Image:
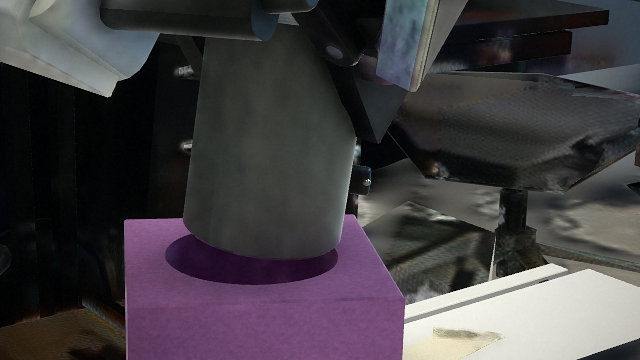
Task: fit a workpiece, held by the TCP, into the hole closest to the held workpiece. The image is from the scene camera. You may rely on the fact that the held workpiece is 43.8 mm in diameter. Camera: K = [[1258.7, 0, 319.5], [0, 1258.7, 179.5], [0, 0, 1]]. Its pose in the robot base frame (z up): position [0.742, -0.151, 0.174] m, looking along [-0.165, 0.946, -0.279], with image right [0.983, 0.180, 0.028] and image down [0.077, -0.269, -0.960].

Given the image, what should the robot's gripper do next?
Tilt the workpiece's rear end 7° left and 3° away from the camera, pivoting on its bottom. Shift the workpiece 3 mm left and 5 mm toward the camera. Then slide it straight in.
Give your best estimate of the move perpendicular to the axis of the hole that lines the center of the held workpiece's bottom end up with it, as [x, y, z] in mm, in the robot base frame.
[-1.3, -5.6, 0.0]
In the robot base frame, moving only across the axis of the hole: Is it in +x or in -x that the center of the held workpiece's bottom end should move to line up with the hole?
-x
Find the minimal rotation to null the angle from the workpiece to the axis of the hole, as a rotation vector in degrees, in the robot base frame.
[-1, -7, 0]
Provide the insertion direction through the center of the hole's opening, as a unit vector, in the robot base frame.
[0.00, 0.00, -1.00]
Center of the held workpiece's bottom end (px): [261, 230]
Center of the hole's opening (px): [252, 253]
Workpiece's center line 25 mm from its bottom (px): [273, 144]
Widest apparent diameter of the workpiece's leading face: 159 px
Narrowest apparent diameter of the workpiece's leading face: 57 px
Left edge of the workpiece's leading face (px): [182, 220]
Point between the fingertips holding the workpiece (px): [306, 92]
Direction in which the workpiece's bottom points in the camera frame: [-0.14, 0.94, 0.31]
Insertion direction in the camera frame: [-0.03, 0.96, 0.28]
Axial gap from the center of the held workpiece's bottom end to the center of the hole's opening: 5 mm
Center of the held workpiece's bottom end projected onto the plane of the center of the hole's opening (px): [261, 247]
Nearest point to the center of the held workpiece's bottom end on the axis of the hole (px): [252, 235]
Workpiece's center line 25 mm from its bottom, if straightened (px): [263, 142]
